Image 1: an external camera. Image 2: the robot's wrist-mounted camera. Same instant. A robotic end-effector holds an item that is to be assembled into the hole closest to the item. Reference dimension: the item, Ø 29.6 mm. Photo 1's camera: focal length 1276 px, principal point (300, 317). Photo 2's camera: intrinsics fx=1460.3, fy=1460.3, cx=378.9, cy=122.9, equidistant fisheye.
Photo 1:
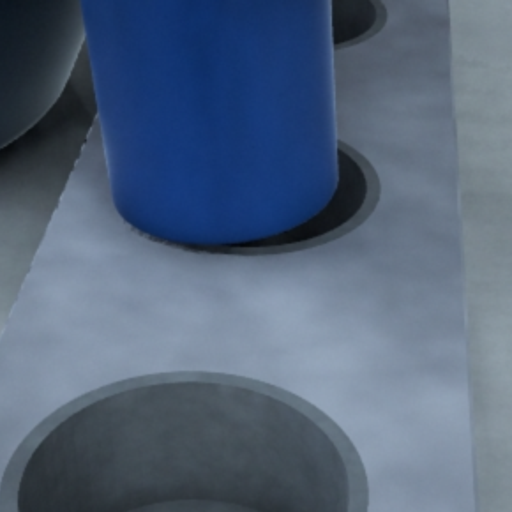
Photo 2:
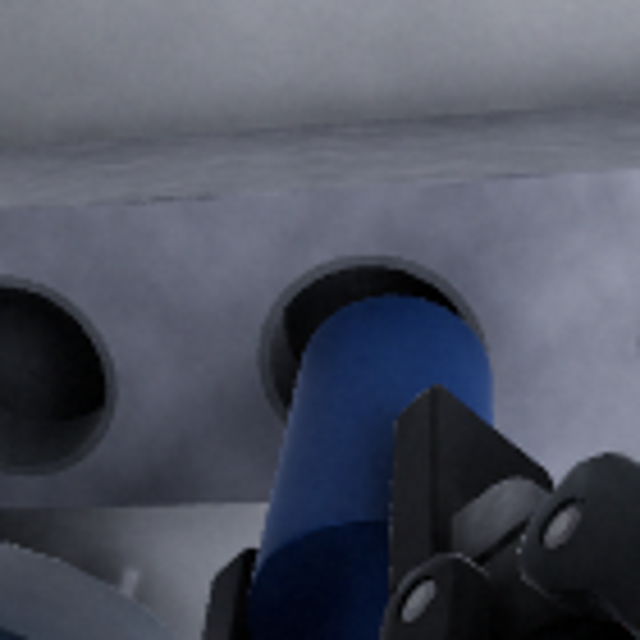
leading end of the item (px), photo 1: (225, 185)
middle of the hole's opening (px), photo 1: (248, 182)
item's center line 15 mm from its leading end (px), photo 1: (214, 80)
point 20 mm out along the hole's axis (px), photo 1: (249, 42)
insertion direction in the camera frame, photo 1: [-0.03, 0.81, 0.59]
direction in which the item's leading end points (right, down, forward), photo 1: [0.05, 0.81, 0.58]
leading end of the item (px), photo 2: (395, 380)
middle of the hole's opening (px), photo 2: (372, 363)
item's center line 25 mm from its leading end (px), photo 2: (387, 466)
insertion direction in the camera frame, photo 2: [0.07, -0.24, 0.97]
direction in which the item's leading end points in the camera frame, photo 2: [0.06, -0.32, 0.95]
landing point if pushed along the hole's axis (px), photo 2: (396, 377)
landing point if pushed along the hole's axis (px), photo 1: (225, 194)

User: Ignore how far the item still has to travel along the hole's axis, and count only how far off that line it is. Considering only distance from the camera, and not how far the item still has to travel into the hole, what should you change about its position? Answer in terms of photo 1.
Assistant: Move it farther from the camera

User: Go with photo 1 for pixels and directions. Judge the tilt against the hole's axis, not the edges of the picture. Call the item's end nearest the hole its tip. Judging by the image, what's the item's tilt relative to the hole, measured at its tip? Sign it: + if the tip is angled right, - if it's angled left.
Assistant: 5°

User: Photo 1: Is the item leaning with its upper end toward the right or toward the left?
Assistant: Its upper end is leaning toward the left.

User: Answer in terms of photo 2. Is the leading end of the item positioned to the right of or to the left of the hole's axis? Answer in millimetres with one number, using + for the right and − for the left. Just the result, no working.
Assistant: 4

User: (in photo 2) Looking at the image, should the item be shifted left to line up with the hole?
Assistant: Yes

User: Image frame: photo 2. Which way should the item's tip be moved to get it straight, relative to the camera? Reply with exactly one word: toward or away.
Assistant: away
